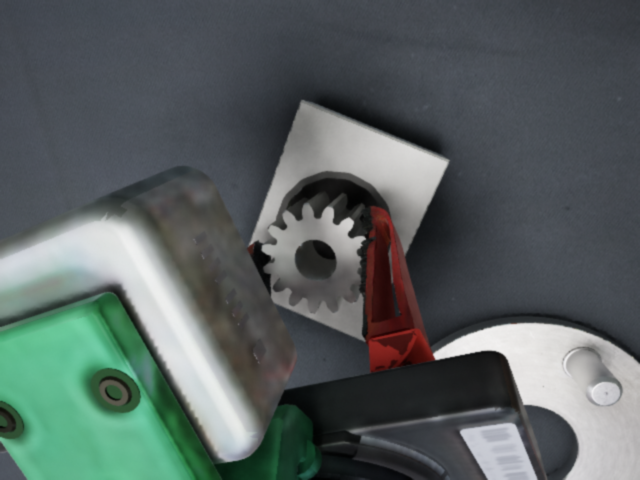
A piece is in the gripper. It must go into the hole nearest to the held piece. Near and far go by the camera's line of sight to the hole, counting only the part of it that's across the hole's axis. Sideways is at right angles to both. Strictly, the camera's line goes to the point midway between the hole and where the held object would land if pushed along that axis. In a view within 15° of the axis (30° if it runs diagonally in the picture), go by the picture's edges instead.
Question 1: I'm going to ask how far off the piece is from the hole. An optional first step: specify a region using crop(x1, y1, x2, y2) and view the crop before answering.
crop(250, 150, 480, 380)
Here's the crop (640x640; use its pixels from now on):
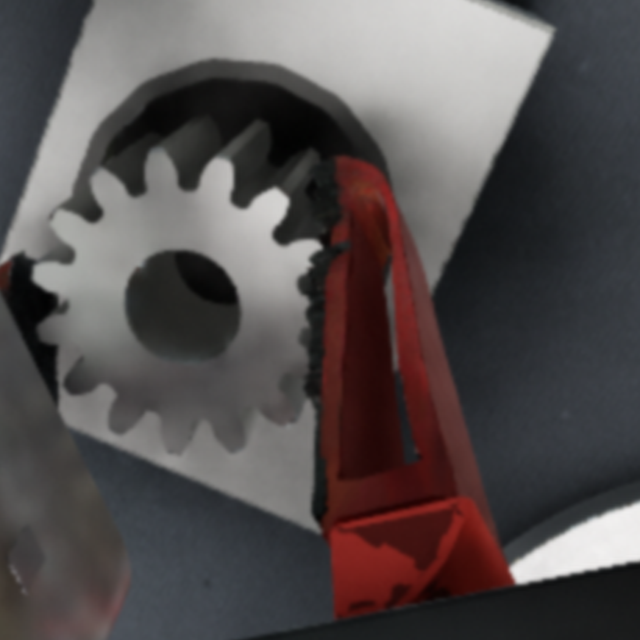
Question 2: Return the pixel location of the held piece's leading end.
[224, 255]
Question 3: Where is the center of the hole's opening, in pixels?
[231, 223]
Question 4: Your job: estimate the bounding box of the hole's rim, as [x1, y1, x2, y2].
[90, 78, 379, 360]
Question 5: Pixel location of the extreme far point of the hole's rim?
[172, 347]
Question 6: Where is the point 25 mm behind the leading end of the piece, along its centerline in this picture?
[182, 306]
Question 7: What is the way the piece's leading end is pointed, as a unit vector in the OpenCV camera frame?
[0.24, -0.27, 0.93]
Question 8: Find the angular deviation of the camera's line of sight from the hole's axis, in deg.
15°
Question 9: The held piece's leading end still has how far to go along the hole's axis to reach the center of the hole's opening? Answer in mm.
Can't tell exactly when looking along the axis: roughly 0 to 13 mm. A look from the side would help.
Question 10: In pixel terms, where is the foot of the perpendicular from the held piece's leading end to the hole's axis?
[228, 230]
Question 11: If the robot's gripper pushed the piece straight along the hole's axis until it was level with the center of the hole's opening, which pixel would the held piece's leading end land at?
[228, 247]
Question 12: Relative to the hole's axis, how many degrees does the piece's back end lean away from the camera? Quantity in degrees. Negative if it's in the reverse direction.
4
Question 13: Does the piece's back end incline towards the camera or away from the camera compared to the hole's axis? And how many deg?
Away, 4°
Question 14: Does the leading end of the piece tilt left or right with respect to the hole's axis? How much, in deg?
Right, 5°
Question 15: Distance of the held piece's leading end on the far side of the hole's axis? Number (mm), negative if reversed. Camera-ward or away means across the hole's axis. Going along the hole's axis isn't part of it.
3.7
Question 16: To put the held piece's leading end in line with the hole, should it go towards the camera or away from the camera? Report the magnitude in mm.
Towards, 3.7 mm
